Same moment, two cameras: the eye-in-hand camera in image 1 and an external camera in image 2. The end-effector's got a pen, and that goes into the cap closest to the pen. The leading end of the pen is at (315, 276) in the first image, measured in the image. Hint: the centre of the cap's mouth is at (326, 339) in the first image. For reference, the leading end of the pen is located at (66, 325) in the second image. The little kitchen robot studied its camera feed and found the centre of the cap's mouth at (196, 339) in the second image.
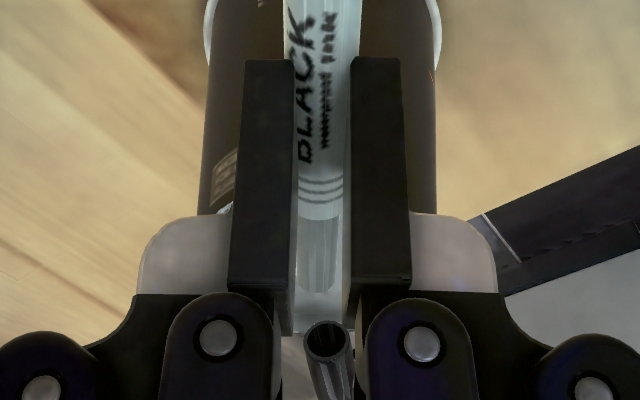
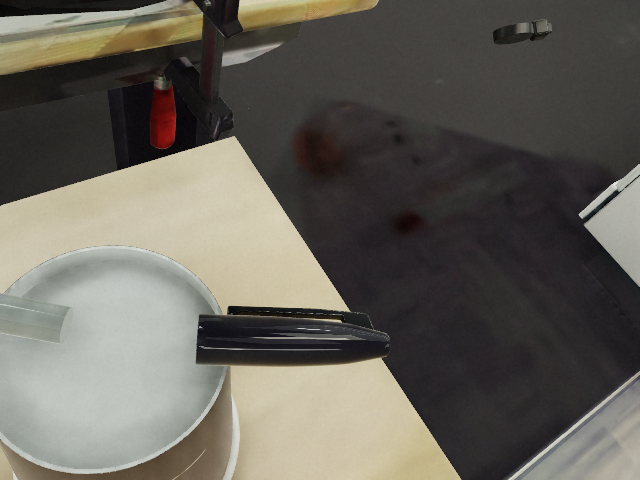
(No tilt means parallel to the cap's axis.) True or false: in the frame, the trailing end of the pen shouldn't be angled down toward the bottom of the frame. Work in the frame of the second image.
False
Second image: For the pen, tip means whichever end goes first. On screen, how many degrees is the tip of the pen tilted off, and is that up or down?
9°, down
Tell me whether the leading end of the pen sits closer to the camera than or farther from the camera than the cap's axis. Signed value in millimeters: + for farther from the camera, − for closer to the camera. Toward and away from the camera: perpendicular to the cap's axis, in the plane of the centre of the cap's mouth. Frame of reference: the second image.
-2
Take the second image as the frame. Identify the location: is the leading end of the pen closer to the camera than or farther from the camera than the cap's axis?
Closer
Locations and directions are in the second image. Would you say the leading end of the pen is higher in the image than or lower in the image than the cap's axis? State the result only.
Higher
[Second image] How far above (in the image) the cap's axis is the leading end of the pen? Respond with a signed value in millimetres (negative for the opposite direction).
2
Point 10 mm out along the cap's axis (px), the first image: (321, 318)
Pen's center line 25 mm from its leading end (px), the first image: (317, 202)
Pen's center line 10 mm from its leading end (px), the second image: (22, 317)
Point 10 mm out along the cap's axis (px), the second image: (156, 338)
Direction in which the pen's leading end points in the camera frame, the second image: [0.96, 0.22, 0.18]
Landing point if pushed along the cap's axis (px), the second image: (197, 329)
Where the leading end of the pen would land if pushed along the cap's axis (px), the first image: (331, 348)
